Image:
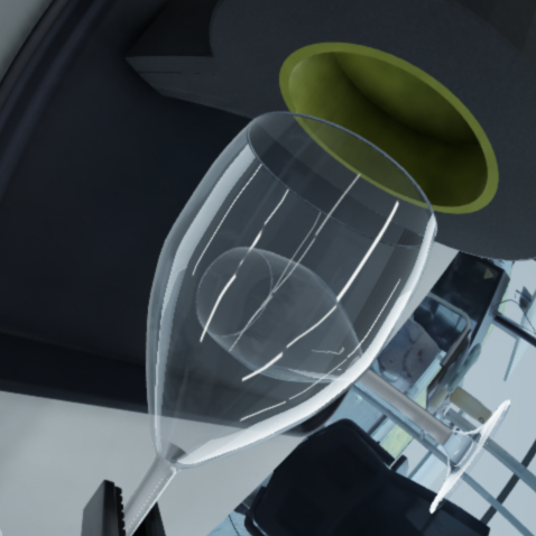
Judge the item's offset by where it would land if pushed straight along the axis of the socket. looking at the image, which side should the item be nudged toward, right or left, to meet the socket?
right
